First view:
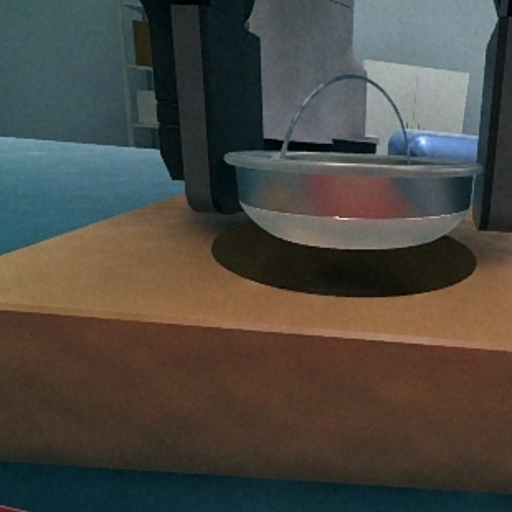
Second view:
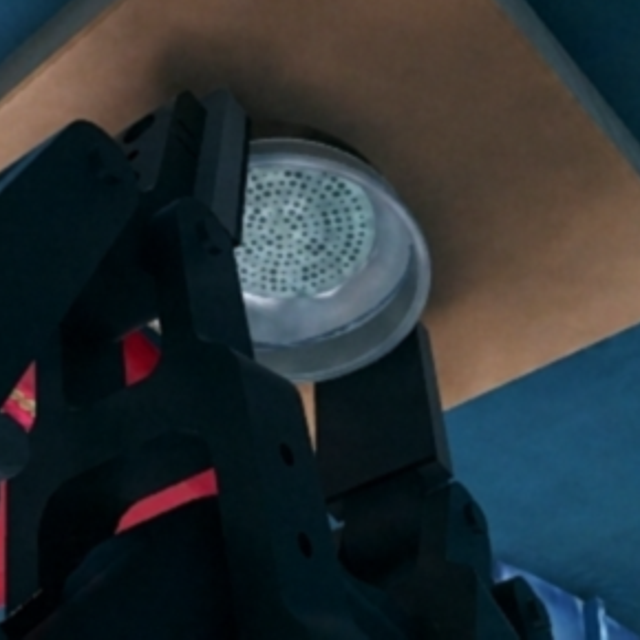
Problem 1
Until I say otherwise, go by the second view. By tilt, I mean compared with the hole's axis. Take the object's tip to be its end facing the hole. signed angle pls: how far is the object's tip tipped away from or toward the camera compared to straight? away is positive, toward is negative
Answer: +4.5°
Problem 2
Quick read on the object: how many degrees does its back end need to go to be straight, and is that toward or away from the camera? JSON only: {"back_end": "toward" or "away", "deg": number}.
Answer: {"back_end": "away", "deg": 4.5}
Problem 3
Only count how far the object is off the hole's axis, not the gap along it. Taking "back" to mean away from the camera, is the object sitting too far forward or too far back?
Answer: too far forward
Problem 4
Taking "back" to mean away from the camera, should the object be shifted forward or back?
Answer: back
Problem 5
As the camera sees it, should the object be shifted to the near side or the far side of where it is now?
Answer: the far side
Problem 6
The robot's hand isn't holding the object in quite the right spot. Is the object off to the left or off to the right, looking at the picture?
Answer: It's off to the right.
